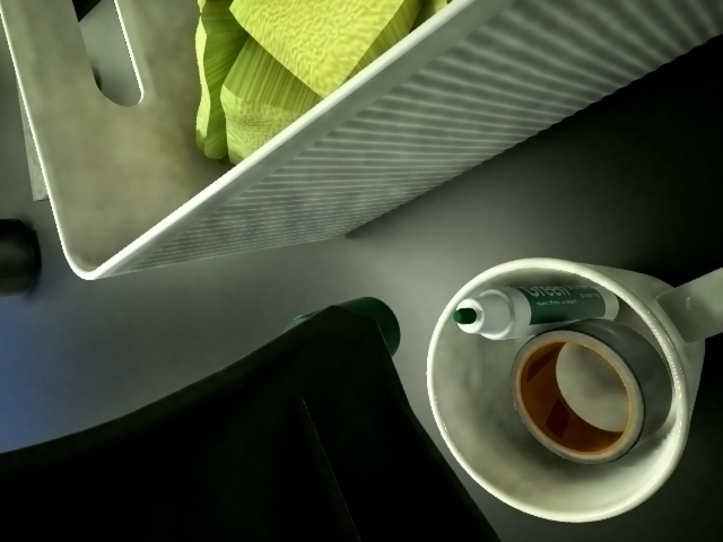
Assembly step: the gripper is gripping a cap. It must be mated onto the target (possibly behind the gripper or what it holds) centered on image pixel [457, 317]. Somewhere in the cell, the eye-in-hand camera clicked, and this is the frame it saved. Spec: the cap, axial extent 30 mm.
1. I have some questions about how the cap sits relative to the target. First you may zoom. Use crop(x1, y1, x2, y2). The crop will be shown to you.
crop(270, 220, 480, 430)
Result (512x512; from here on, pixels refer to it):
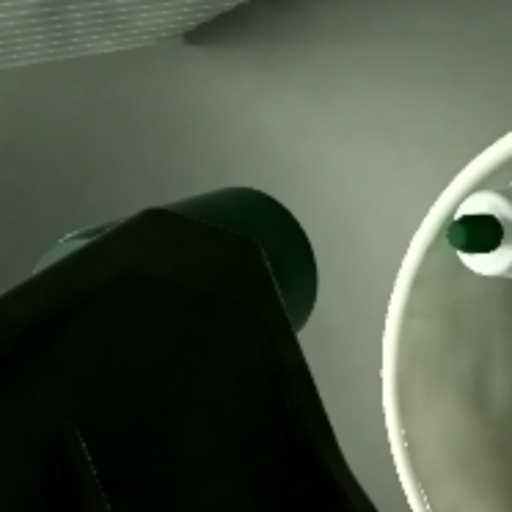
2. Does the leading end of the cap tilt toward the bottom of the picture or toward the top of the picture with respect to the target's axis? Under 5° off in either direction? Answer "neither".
up
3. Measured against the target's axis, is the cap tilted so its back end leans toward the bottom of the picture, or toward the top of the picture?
down
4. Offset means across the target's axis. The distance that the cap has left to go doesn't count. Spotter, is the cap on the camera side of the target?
Yes
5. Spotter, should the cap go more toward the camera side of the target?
No
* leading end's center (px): (250, 265)
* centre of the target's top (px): (456, 236)
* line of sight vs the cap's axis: 38.4°
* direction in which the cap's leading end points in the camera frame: [0.58, -0.19, 0.79]
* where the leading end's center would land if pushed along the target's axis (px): (456, 217)
